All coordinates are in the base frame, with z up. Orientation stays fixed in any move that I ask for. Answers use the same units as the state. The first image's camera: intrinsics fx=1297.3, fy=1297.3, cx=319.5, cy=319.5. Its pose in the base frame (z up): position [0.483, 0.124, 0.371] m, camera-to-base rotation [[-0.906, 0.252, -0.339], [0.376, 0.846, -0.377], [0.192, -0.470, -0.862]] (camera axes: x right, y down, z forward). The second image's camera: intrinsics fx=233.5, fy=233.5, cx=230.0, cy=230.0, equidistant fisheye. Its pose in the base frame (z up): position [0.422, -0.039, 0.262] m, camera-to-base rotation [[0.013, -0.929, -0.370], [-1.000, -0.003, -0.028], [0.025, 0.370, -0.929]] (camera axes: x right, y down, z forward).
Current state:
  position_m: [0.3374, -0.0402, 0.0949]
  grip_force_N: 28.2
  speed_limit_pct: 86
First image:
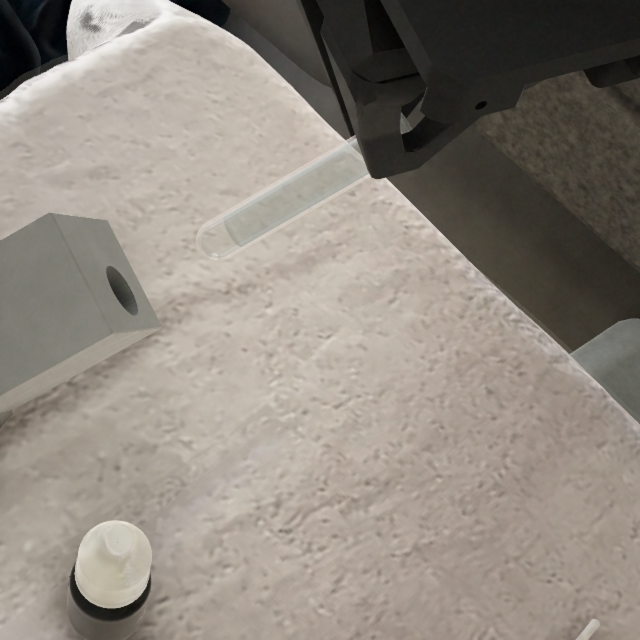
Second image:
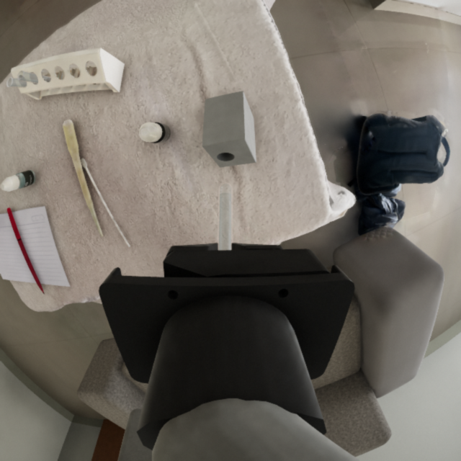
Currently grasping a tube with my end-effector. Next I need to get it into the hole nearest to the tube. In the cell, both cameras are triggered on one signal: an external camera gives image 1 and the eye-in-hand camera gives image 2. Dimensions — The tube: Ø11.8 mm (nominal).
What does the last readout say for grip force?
28.2 N
